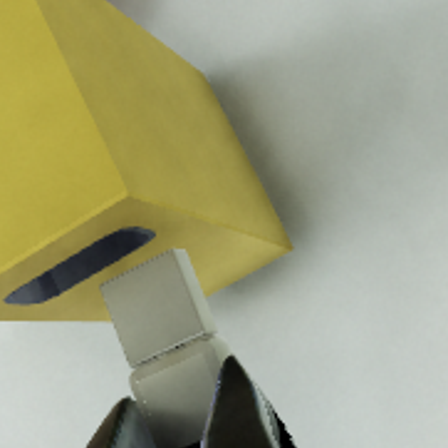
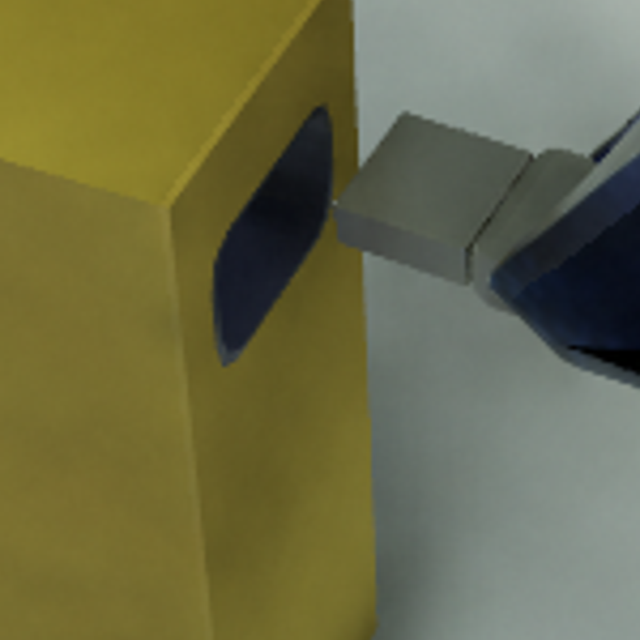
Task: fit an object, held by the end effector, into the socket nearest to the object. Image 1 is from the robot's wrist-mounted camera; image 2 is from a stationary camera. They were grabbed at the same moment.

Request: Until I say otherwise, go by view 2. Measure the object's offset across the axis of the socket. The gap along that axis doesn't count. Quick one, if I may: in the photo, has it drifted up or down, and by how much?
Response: Up, 6.6 mm
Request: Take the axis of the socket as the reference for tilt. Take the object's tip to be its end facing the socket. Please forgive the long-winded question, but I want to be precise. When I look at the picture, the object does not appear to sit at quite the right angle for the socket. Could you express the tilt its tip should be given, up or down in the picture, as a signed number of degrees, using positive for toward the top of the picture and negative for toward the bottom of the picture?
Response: -3°
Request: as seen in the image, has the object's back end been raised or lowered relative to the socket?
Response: it's been lowered.
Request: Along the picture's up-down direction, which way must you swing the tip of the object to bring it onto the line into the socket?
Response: Downward
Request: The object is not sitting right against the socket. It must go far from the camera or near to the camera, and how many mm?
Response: Near to the camera, by 5.1 mm.
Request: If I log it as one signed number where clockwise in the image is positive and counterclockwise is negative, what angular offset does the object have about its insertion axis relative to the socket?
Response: -4°
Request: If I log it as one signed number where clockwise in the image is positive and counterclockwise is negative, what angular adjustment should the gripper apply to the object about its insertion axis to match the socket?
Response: 4°
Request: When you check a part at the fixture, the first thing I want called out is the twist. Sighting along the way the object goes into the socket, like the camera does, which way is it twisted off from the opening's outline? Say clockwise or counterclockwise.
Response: counterclockwise
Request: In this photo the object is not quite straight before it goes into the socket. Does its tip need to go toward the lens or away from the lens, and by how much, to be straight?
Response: Toward the lens, 3°
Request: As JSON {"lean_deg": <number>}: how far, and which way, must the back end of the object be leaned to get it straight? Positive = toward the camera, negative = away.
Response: {"lean_deg": -3}
